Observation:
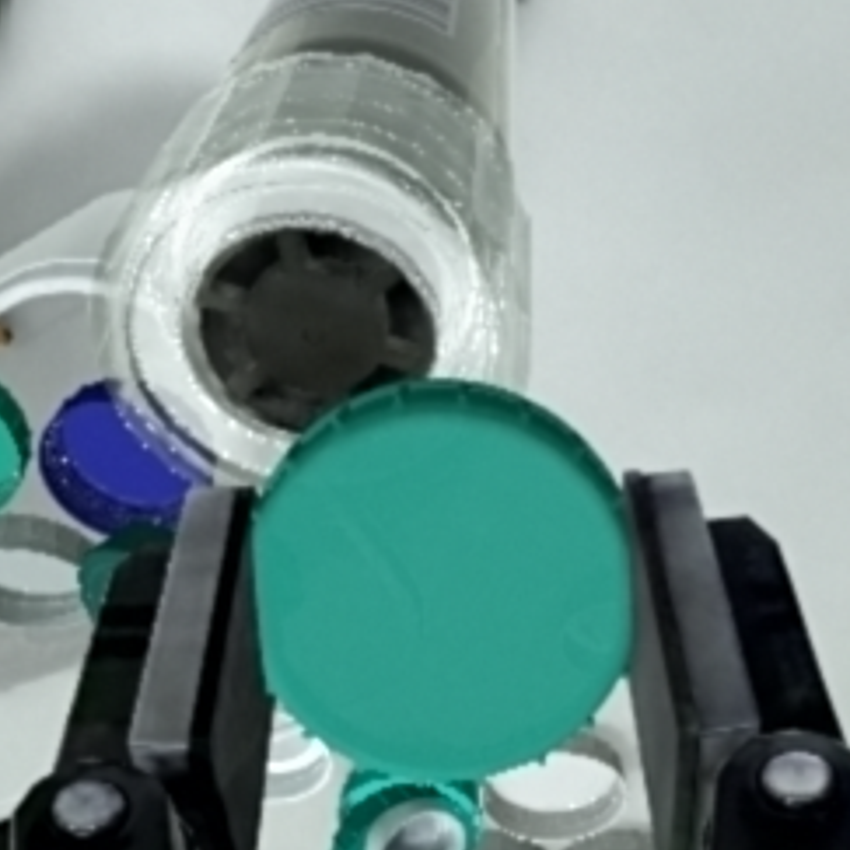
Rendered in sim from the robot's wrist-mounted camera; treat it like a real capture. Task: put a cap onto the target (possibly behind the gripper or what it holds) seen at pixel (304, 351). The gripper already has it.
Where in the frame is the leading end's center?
(442, 573)
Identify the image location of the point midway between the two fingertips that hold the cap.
(441, 561)
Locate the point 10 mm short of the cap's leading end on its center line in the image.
(440, 598)
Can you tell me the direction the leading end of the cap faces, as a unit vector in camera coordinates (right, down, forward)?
[-0.01, 0.08, 1.00]
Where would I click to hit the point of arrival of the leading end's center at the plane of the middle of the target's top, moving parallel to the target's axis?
(448, 498)
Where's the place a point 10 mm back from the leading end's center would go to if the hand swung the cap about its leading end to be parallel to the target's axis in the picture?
(437, 641)
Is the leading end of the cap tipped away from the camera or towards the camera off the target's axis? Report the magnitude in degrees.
Away, 27.9°
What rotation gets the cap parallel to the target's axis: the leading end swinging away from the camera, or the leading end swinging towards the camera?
Towards
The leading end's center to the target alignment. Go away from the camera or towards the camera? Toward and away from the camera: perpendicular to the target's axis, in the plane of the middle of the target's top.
Towards
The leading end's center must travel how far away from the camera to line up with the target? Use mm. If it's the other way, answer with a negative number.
-16.1
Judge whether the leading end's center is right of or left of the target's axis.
Right
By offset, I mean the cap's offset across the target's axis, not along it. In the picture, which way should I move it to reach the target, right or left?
left
